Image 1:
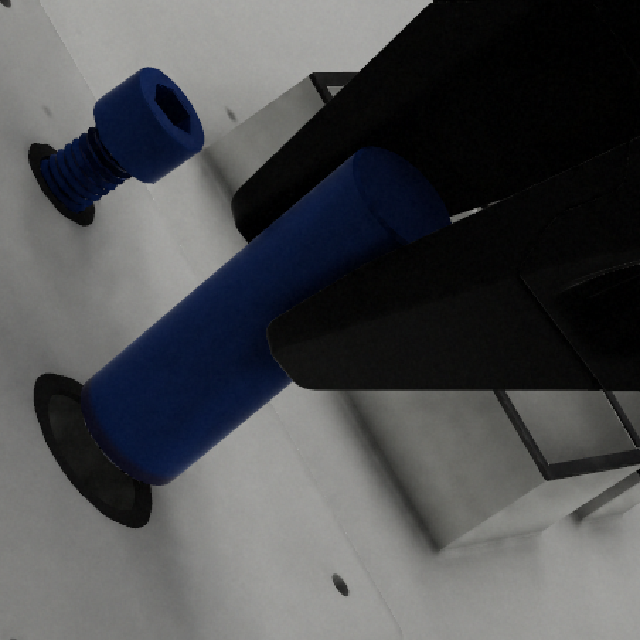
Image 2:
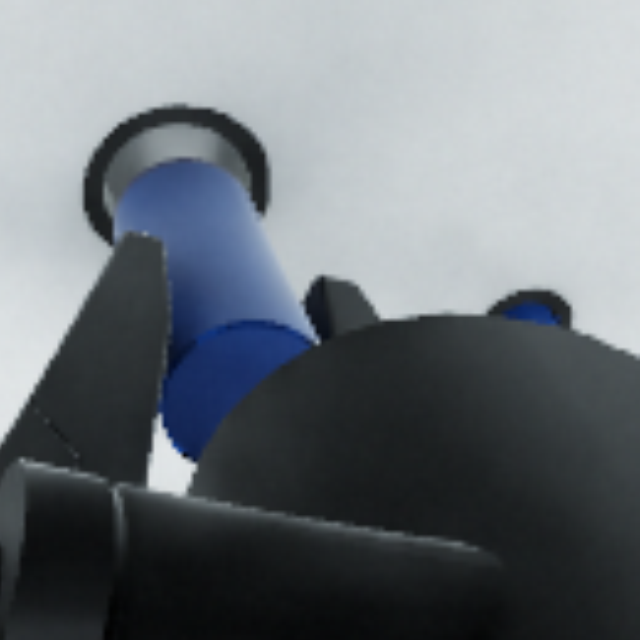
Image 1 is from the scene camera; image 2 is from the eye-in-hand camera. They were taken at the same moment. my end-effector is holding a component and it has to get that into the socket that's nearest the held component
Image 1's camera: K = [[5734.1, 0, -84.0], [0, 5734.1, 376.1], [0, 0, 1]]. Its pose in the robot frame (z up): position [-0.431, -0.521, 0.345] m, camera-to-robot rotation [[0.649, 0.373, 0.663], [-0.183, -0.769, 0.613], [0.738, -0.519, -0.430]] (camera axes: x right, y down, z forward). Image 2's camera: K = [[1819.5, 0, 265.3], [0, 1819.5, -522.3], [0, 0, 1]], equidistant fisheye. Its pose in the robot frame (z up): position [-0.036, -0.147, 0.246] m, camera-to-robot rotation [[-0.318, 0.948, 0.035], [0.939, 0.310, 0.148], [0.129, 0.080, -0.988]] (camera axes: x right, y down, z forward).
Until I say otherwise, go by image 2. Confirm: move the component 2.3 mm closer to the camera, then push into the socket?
No. Swing the component's rear end 3 degrees left and 8 degrees farther from the camera, pivoting on its leading end. Then make that move, and guide it straight in.

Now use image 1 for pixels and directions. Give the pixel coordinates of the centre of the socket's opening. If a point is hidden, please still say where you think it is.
(94,450)

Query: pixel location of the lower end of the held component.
(127,432)

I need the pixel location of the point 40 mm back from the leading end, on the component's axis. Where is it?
(347,246)

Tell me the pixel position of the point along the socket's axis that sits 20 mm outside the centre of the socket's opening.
(218,365)

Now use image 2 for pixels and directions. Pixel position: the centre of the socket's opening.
(176,189)

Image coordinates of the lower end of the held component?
(183,221)

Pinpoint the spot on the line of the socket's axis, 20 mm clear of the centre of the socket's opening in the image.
(192,272)

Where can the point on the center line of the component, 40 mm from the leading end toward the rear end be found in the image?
(233,357)

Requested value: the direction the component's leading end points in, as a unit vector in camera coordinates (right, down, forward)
[-0.16, 0.07, 0.98]

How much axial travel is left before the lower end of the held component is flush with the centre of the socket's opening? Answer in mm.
4.0 mm

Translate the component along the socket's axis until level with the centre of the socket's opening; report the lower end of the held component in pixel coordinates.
(180,206)

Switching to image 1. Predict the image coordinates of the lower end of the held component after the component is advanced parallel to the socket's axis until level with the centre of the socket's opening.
(103,449)
